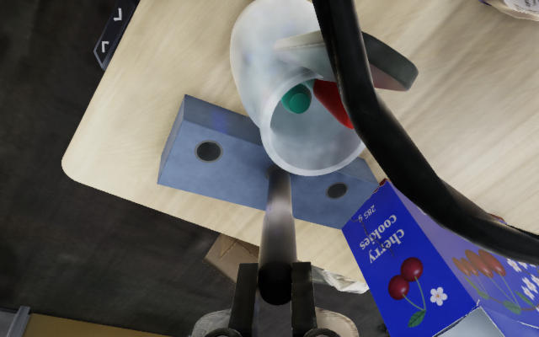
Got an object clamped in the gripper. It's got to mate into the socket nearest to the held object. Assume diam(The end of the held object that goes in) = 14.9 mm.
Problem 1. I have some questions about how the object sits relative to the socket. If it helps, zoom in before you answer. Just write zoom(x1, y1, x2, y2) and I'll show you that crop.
zoom(230, 120, 340, 230)
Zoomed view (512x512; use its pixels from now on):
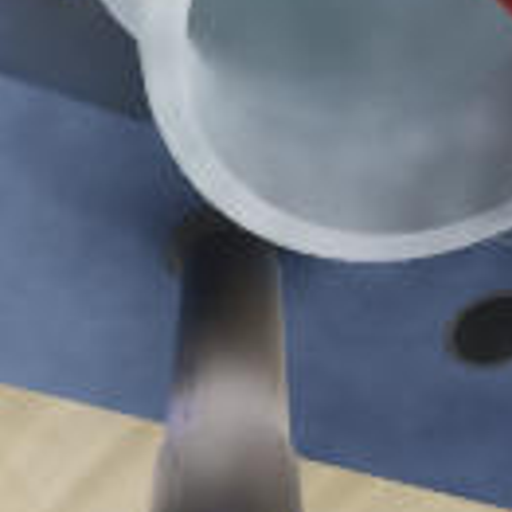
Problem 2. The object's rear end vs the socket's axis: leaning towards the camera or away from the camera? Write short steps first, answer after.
If it were straight, the object would be seen about 42° from end-on
It's seen about 21° from end-on
Its rear end leans 42 - 21 = 21° towards the camera, so its leading end points away from the camera
=> Towards
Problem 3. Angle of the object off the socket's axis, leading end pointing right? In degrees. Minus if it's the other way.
6
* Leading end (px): (230, 271)
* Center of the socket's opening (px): (225, 247)
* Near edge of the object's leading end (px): (221, 225)
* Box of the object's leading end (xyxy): [181, 225, 280, 316]
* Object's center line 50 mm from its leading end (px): (227, 420)
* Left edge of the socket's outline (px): (176, 260)
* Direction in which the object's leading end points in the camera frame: [0.04, -0.34, 0.94]
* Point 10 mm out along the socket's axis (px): (236, 290)
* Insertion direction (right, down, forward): [-0.15, -0.63, 0.76]
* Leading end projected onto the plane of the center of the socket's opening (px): (224, 248)
